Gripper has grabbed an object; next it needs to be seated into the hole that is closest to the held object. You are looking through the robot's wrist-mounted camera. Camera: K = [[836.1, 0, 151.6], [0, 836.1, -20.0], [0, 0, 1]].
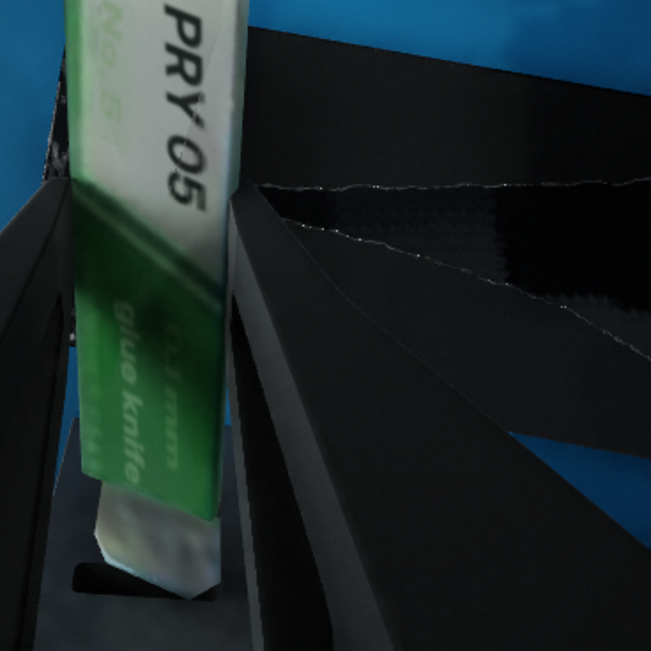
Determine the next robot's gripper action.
Tilt the object's tail end 14° to the far side, pivoting on its leading end. Turn it 16° counterclockwise, as seen from its tail end. Shift the object 1.8 mm to the far side. Then slide it straight in.
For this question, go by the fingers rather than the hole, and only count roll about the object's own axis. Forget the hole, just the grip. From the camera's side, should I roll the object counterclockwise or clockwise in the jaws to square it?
counterclockwise
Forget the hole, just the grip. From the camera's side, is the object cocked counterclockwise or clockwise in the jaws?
clockwise
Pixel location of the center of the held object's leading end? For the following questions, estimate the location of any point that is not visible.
(151, 584)
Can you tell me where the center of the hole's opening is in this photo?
(148, 581)
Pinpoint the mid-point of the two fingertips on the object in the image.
(148, 212)
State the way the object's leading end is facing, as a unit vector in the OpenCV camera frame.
[-0.02, 0.96, 0.30]
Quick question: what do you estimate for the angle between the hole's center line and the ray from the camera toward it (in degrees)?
52
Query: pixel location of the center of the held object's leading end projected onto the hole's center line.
(148, 575)
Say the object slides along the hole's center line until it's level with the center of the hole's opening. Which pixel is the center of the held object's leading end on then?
(151, 590)
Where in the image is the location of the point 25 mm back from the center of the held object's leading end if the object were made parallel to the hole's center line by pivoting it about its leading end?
(154, 426)
